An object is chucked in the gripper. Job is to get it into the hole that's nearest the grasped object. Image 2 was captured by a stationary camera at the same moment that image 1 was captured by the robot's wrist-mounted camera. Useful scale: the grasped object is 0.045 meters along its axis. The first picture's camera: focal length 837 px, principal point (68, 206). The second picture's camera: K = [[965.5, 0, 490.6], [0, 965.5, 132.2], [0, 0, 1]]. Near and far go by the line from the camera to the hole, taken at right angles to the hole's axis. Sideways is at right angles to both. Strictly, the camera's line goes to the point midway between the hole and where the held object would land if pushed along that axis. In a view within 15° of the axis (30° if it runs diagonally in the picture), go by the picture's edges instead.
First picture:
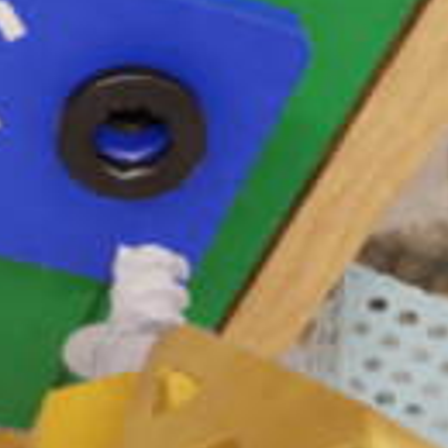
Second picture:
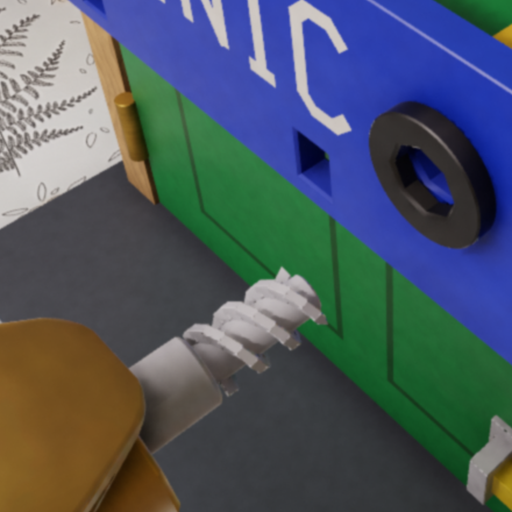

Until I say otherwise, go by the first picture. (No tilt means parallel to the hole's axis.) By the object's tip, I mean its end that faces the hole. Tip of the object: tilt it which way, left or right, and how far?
4.8° to the left
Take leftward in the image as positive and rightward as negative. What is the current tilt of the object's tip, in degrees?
-4.8°
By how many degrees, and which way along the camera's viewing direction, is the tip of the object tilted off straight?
2.3° toward the camera
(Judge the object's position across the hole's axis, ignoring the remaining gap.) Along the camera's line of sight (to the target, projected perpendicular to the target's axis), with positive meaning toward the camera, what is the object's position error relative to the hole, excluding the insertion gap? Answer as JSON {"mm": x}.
{"mm": -2.6}
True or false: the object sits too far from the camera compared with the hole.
True
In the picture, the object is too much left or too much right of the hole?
Too much right
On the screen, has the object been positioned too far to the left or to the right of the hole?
It has been positioned too far to the right.
